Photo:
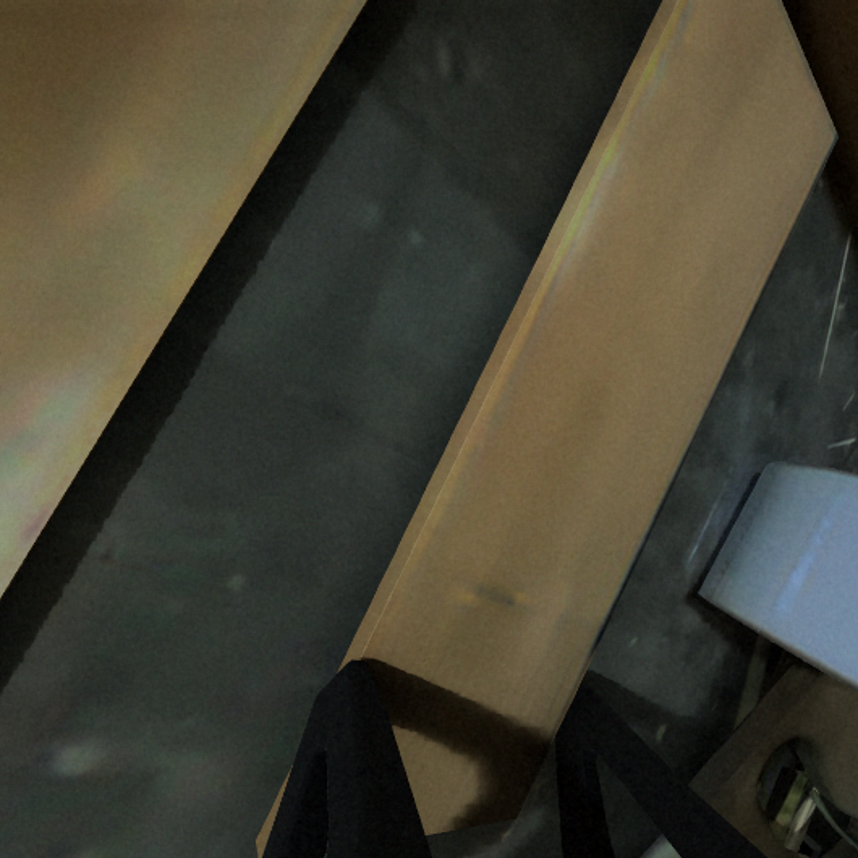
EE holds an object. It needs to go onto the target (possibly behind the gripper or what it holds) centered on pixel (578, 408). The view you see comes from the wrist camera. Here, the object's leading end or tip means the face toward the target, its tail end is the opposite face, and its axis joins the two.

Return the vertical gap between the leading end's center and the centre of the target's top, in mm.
7

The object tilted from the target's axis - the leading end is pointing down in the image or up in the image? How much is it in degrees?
1 degree down

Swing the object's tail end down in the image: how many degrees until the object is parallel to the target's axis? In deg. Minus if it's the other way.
+1

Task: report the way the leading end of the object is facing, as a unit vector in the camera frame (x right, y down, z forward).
[-0.58, -0.27, 0.77]

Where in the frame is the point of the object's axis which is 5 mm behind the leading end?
(602,432)

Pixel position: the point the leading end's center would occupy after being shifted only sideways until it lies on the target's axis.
(595,414)

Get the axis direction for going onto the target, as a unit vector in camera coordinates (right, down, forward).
[-0.58, -0.29, 0.76]

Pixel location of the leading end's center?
(589,428)

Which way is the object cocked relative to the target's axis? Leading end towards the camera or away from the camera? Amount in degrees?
0 degrees

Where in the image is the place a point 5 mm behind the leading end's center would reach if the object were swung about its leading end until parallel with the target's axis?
(602,433)

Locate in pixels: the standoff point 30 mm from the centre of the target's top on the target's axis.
(662,436)

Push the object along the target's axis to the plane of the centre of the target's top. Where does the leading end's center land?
(573,422)

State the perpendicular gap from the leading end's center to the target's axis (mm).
4
